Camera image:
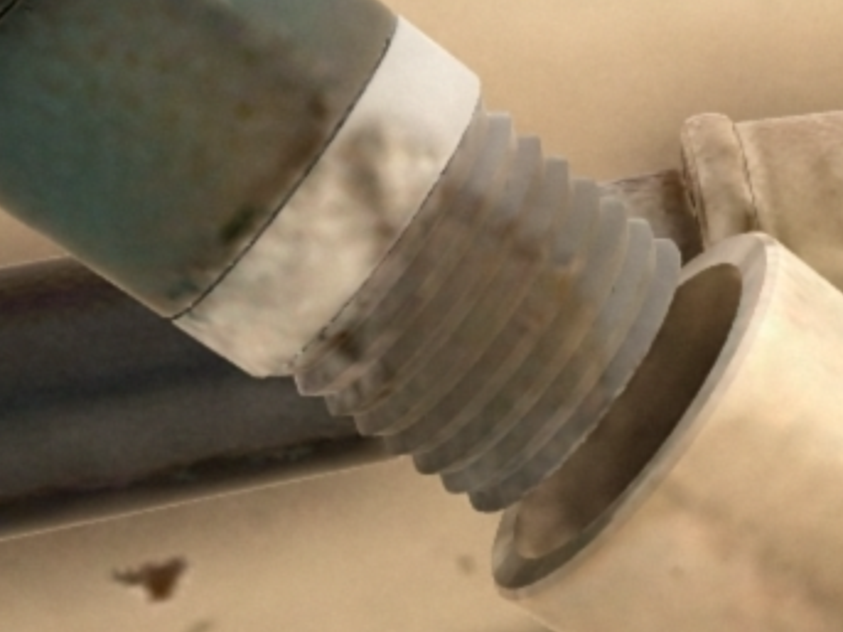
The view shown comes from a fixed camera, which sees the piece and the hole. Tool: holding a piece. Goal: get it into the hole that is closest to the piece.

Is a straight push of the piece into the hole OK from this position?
Yes. It's lined up and straight, so push it straight in.
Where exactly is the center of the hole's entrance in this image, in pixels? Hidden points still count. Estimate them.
[626, 408]
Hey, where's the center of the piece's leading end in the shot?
[577, 377]
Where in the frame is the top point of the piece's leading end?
[675, 243]
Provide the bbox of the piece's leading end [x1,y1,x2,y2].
[474, 243, 683, 516]
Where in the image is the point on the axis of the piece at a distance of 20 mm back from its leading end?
[279, 164]
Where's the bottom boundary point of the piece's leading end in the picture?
[478, 512]
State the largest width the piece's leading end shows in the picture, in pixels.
333
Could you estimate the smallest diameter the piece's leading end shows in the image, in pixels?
87
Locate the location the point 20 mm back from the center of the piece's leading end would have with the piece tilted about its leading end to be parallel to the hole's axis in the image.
[280, 161]
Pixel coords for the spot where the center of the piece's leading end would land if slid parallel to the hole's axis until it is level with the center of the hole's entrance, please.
[623, 411]
